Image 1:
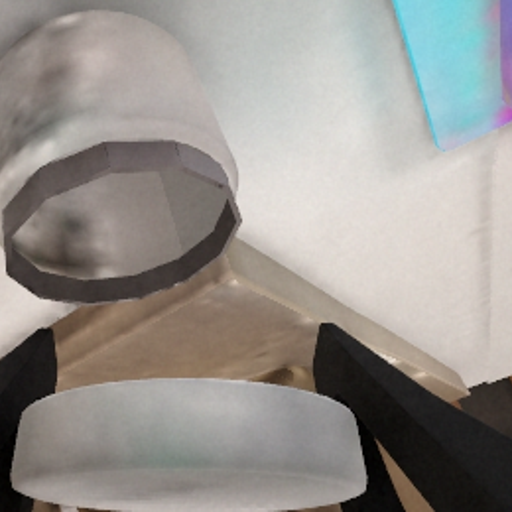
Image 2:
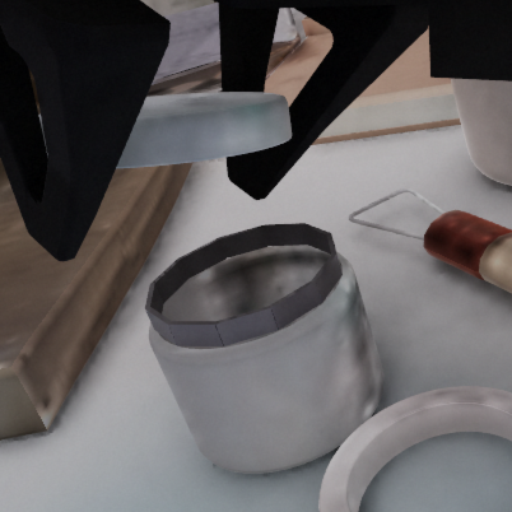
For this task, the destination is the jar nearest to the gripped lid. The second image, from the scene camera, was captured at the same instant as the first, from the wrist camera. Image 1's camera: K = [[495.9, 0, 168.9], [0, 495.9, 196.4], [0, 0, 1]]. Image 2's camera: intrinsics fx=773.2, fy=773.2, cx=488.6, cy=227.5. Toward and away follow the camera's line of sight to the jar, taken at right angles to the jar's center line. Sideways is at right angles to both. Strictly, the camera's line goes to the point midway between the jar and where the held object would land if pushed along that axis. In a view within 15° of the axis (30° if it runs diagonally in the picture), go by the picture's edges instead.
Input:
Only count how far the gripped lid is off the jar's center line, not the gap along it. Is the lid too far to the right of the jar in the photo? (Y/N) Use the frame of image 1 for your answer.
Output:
Y
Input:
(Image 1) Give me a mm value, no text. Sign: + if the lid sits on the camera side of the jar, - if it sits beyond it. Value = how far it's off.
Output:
-5.0
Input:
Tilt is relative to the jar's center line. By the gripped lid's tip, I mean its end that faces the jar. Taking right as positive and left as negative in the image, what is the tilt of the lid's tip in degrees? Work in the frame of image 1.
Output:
14°
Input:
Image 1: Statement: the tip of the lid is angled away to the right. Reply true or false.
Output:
true
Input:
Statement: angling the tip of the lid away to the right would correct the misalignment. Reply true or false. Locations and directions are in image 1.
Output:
false
